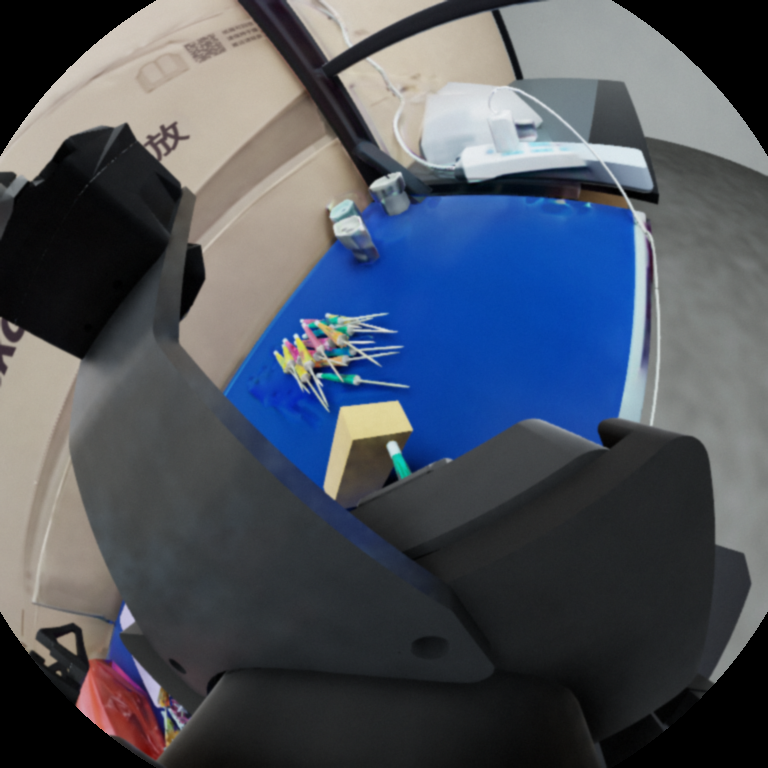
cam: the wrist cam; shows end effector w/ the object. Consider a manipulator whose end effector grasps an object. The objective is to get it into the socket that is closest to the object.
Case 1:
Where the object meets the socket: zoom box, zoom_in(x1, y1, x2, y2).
zoom_in(340, 390, 440, 490)
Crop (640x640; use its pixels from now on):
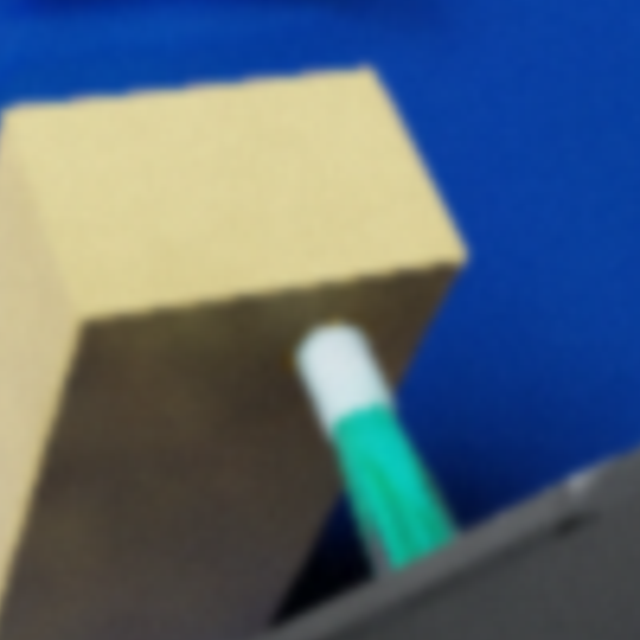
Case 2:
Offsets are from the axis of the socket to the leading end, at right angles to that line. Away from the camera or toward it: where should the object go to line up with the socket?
Away from it
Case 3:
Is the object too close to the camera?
Yes.
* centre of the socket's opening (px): (326, 347)
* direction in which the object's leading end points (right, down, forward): [-0.32, -0.67, 0.67]
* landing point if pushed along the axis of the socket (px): (316, 319)
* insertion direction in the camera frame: [-0.35, -0.70, 0.62]
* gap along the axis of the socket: 2 mm
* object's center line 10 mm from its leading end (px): (371, 445)
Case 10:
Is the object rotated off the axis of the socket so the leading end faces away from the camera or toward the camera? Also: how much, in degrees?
3° away
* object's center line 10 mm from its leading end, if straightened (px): (374, 447)
